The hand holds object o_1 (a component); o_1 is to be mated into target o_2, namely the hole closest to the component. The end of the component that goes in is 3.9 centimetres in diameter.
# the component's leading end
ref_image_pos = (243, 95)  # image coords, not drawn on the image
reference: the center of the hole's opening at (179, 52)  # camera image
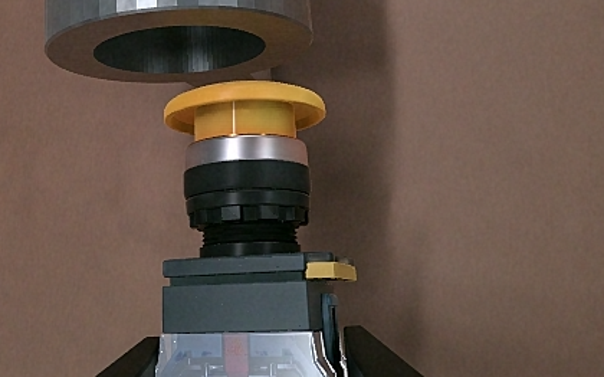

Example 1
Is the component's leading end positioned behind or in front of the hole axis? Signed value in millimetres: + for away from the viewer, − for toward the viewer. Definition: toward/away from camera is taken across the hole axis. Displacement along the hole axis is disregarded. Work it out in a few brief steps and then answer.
Leading end at (243, 95), hole at (179, 52)
Gap along the axis ≈ 10.9 mm
Pushed straight in, it lands at (240, 52)
Its miss has a component of 4.6 px away from the viewer
Scale that way ≈ 1.09 px/mm
Offset = 4.6 / 1.09 = 4.2 mm
Answer: 4.2

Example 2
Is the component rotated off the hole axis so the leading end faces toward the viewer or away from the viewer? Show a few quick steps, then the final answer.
If it were straight, the component would be seen about 78° from end-on
It's seen about 74° from end-on
Its tail end leans 78 - 74 = 4° toward the viewer, so its leading end points away from the viewer
Answer: Away

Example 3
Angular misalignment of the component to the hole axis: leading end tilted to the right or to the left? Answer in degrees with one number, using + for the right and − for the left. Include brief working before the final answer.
Leading end at (243, 95)
50 mm back along its center line: (253, 313)
If it were straight, that would be at (259, 312)
The difference has a component of 6.4 px to the left
At about 4.48 px/mm, that's 6.4 / 4.48 = 1.4 mm
Its tail end leans asin(1.4 / 50) = 2° that way, so its leading end points to the right
Answer: 2

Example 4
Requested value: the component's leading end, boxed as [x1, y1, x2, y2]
[176, 75, 311, 113]

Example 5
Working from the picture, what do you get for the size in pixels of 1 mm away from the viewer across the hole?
1.1

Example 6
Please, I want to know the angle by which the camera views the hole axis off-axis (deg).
74°

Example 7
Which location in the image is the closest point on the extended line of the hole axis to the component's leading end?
(181, 95)
